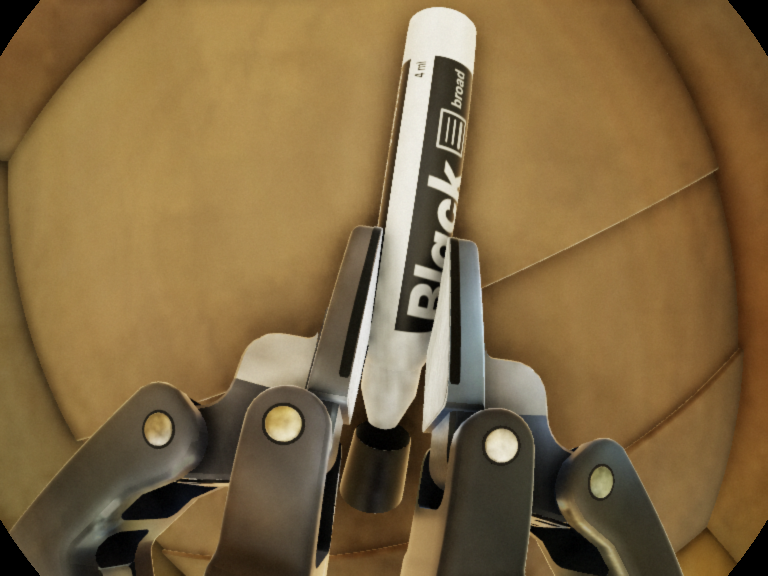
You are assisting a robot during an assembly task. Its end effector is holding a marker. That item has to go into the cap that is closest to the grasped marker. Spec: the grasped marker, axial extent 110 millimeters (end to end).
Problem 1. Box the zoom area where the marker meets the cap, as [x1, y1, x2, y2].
[260, 240, 510, 490]
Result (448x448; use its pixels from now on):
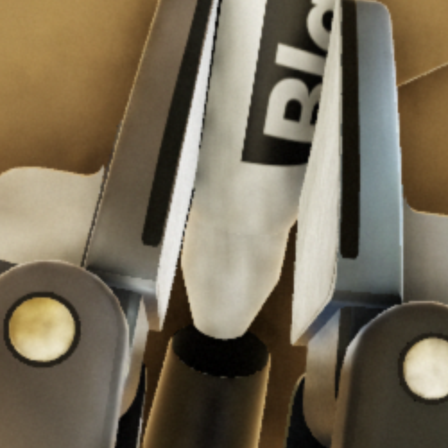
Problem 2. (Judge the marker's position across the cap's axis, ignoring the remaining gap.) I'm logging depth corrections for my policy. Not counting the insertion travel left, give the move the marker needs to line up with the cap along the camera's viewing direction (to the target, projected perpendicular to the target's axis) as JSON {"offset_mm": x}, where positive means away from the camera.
{"offset_mm": -3}
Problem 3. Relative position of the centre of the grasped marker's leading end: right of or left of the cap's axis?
left
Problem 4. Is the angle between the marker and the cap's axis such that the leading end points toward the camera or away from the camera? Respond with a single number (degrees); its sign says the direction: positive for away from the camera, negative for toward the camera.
1
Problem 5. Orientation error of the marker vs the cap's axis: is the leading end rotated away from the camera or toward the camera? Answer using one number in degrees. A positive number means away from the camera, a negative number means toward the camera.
1
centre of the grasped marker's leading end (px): (220, 324)
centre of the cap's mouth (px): (220, 349)
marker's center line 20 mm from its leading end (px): (241, 204)
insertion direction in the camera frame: [-0.16, 0.98, 0.13]
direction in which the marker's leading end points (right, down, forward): [-0.15, 0.98, 0.15]
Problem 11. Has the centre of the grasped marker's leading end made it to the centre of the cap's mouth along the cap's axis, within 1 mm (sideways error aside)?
no
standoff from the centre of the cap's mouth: 3 mm
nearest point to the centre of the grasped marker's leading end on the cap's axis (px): (223, 333)
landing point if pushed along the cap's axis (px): (217, 339)
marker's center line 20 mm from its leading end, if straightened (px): (243, 203)
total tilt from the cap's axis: 1°
